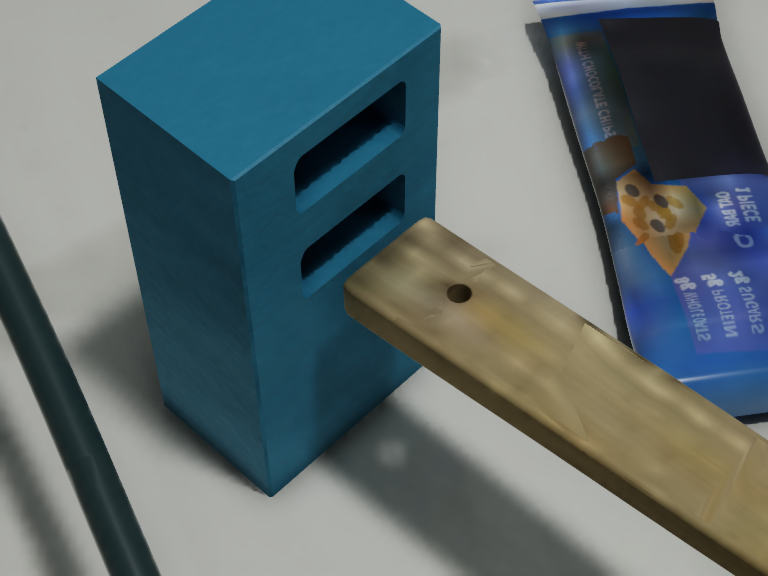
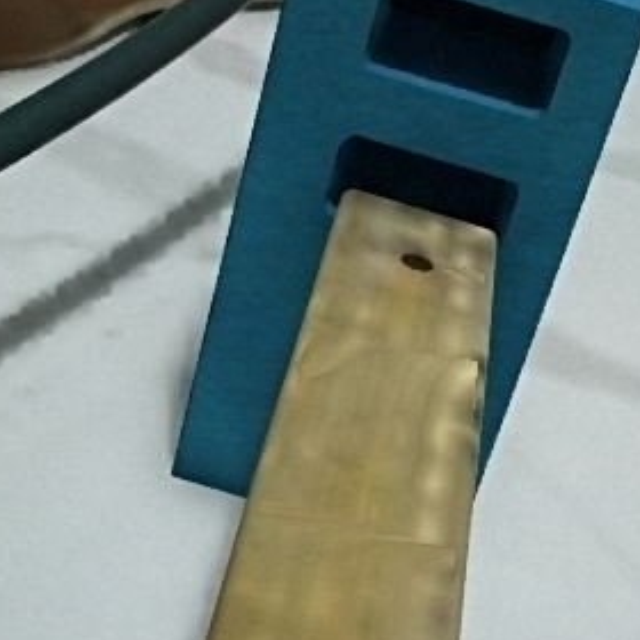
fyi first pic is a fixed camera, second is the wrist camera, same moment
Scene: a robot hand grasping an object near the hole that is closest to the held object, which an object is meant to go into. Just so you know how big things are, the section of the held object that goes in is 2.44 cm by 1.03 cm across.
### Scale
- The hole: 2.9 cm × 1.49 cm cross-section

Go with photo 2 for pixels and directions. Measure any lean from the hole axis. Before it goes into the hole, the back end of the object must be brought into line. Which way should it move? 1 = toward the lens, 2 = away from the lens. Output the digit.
2

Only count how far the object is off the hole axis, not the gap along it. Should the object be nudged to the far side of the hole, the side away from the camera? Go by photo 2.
No

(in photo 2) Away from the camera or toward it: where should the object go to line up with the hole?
Toward it

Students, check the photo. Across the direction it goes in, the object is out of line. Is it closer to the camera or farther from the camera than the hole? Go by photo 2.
Farther
